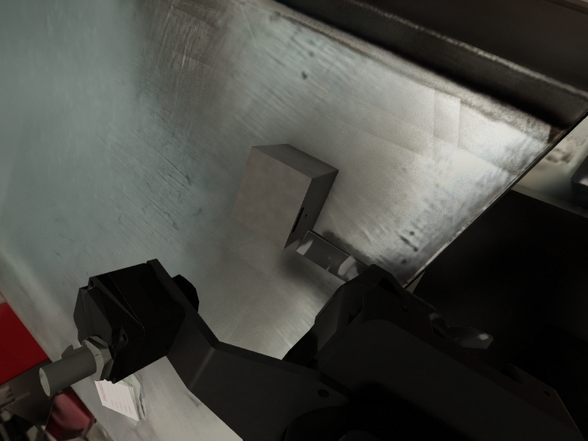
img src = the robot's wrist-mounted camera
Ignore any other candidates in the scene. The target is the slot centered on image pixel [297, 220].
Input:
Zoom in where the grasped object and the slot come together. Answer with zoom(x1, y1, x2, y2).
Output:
zoom(230, 180, 350, 300)
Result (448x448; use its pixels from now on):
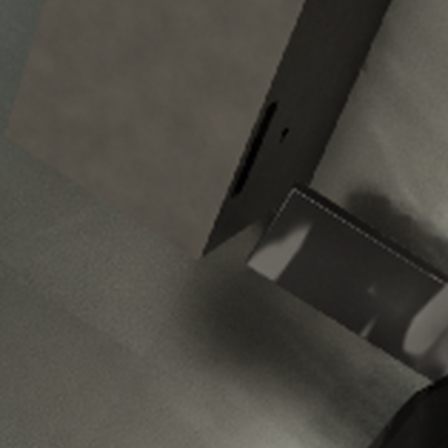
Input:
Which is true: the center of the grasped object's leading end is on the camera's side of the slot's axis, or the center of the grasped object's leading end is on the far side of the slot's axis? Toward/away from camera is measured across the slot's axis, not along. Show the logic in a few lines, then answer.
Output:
Leading end at [269, 221], slot at [254, 150]
Gap along the axis ≈ 7.6 mm
Pushed straight in, it lands at [232, 199]
Its miss has a component of 7.0 px away from the camera
Scale that way ≈ 1.72 px/mm
Offset = 7.0 / 1.72 = 4.1 mm
Final answer: far side
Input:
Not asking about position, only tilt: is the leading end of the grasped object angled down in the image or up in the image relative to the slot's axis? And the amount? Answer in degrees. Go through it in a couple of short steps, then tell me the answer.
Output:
Leading end at [269, 221]
30 mm back along its center line: [421, 317]
If it were straight, that would be at [424, 316]
The difference has a component of 3.0 px down in the image
At about 6.1 px/mm, that's 3.0 / 6.1 = 0.5 mm
Its back end leans asin(0.5 / 30) = 1° that way, so its leading end points up in the image
Final answer: up, 1°
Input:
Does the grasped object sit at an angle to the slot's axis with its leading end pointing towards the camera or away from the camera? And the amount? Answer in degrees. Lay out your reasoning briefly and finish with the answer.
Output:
If it were straight, the grasped object would be seen about 75° from end-on
It's seen about 90° from end-on
Its back end leans 90 - 75 = 15° away from the camera, so its leading end points towards the camera
Final answer: towards, 15°
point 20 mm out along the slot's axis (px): [355, 210]
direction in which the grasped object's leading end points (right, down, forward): [-0.85, -0.53, 0.05]
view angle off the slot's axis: 73°
